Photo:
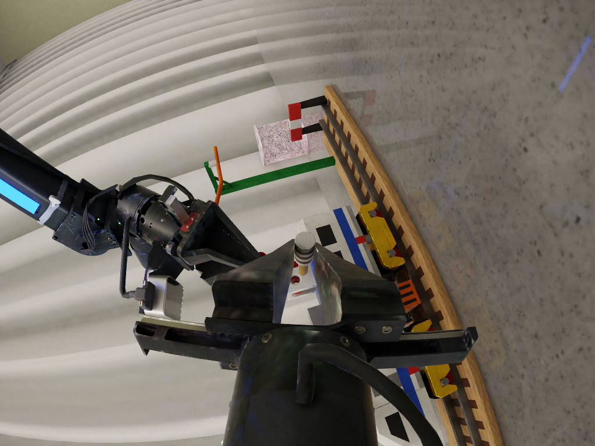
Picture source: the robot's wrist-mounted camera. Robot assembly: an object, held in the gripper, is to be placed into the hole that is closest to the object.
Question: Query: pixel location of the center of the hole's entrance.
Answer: (295, 279)
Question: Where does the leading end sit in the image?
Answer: (302, 274)
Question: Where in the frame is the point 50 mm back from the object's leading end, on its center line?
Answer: (304, 249)
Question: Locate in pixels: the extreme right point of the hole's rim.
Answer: (300, 278)
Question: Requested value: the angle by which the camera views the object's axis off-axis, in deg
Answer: 20.7°
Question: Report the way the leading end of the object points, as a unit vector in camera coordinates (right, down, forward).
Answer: [-0.01, 0.51, 0.86]
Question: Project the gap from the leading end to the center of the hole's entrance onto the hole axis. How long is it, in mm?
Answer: Unclear from this far: roughly 0 to 27 mm. A closer look would settle it.
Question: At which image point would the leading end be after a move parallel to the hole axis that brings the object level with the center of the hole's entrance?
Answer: (302, 281)
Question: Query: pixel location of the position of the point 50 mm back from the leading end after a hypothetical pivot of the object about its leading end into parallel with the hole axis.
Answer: (302, 250)
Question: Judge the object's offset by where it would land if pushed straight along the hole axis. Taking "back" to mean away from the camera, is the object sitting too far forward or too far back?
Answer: too far forward
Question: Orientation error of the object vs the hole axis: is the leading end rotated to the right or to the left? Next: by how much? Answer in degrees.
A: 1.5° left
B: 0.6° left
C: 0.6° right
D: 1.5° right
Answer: A
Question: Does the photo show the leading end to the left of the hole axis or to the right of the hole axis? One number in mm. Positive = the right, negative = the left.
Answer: 6.8
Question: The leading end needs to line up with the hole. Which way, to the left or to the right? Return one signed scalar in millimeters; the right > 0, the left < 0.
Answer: -6.8
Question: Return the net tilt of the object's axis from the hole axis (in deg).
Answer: 1.8°
